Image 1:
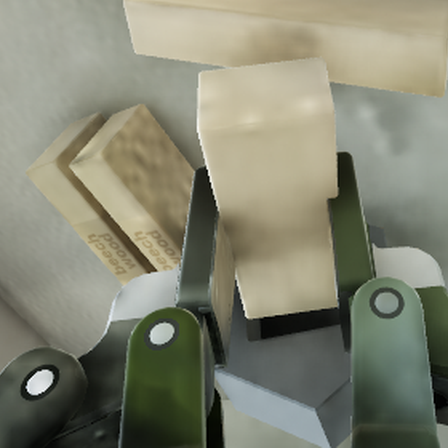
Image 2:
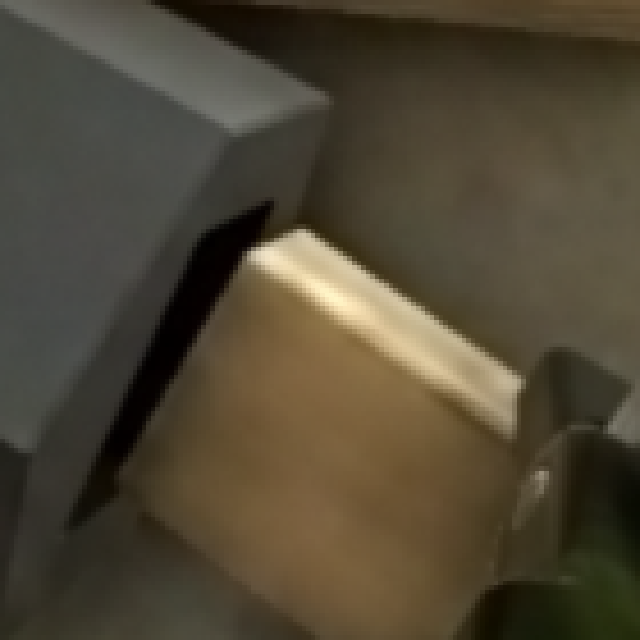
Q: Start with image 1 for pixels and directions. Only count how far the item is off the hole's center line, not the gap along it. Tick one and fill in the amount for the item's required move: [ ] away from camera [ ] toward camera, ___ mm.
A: Toward camera, 1.6 mm

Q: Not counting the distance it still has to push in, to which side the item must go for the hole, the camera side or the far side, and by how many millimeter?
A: To the camera side, 1.6 mm.

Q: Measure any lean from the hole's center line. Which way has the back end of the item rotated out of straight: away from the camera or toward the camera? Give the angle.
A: Toward the camera, 2°

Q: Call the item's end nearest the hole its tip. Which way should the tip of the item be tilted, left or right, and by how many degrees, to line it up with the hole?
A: Right, 4 degrees

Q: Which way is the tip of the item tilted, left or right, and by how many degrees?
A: Left, 4 degrees

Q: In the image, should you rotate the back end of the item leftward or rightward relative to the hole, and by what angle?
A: Leftward, 4°

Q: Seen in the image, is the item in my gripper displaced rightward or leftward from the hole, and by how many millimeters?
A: Leftward, 1.8 mm

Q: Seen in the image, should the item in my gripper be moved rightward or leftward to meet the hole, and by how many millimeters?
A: Rightward, 1.8 mm

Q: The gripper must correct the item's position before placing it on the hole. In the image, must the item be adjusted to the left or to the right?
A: To the right
